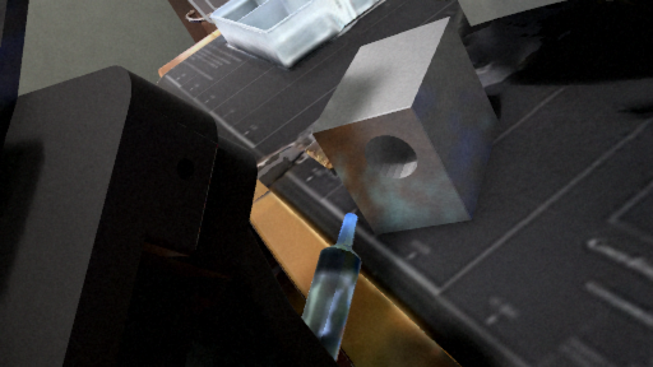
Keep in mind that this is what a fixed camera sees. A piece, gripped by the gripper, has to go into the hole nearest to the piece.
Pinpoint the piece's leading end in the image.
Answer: (352, 215)
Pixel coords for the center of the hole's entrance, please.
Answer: (390, 157)
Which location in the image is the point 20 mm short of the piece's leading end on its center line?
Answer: (333, 284)
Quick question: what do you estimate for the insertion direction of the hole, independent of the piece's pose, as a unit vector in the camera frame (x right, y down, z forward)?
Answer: [0.33, -0.65, 0.68]
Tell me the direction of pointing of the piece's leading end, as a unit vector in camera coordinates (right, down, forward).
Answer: [0.26, -0.88, 0.41]
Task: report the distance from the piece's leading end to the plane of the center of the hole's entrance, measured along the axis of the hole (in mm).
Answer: 17.8
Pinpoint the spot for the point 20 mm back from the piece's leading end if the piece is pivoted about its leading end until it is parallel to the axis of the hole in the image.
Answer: (327, 269)
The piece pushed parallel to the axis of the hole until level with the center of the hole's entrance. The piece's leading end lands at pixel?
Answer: (371, 173)
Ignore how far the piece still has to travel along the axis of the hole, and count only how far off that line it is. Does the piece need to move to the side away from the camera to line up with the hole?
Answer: No
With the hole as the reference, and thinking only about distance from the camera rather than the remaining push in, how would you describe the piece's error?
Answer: Further from the camera than the target
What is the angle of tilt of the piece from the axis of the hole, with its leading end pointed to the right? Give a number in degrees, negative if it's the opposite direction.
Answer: -8
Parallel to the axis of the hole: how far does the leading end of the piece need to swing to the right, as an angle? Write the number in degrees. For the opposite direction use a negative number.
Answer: +8
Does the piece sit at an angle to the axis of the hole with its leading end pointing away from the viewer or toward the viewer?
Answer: toward
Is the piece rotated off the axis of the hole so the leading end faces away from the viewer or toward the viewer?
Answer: toward
